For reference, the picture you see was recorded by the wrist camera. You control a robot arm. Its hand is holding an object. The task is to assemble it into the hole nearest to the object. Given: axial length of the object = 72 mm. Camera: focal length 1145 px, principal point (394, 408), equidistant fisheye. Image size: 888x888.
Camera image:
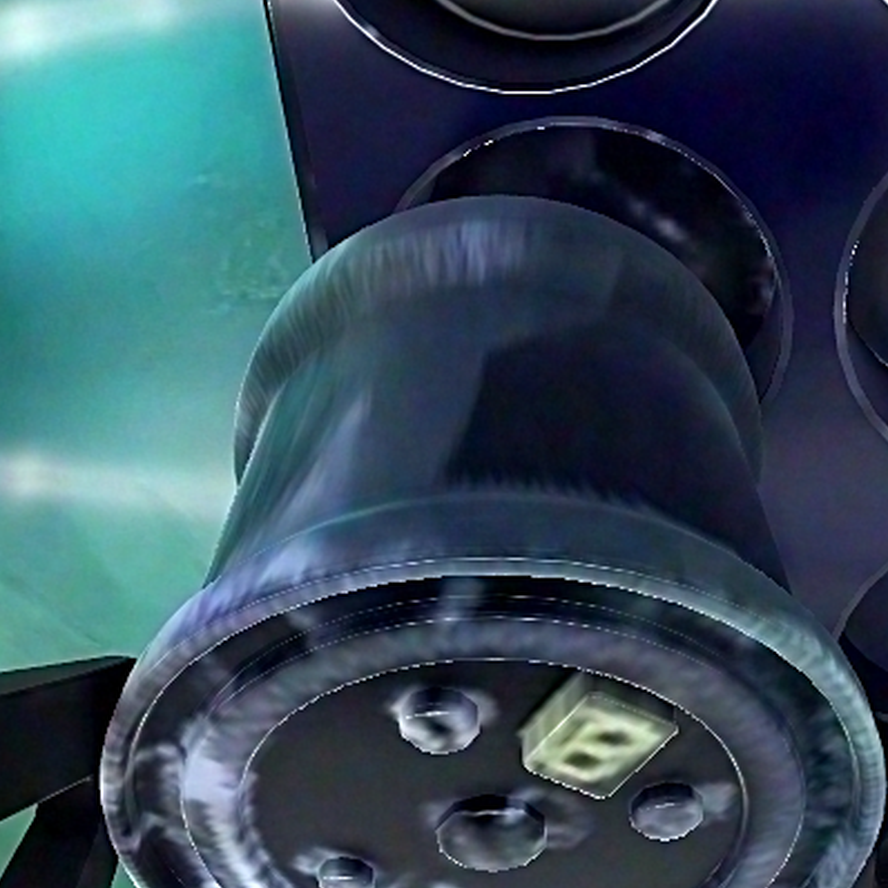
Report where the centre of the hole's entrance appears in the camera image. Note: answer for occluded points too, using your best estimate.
(576, 320)

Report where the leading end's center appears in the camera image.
(498, 430)

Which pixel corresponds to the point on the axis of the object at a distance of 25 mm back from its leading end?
(497, 541)

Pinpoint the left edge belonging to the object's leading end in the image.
(251, 367)

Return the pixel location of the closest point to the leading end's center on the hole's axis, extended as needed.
(530, 459)

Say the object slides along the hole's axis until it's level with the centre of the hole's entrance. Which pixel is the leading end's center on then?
(551, 296)

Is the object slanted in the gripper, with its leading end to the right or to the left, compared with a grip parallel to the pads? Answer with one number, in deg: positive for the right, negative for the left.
-1

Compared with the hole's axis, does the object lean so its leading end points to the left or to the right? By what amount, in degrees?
left, 11°

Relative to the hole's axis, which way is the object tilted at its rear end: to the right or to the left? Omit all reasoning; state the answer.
right

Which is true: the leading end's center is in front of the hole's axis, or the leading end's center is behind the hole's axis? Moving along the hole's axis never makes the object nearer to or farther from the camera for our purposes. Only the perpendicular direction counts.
in front

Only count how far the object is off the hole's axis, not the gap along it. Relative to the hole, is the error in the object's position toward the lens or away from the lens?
Toward the lens
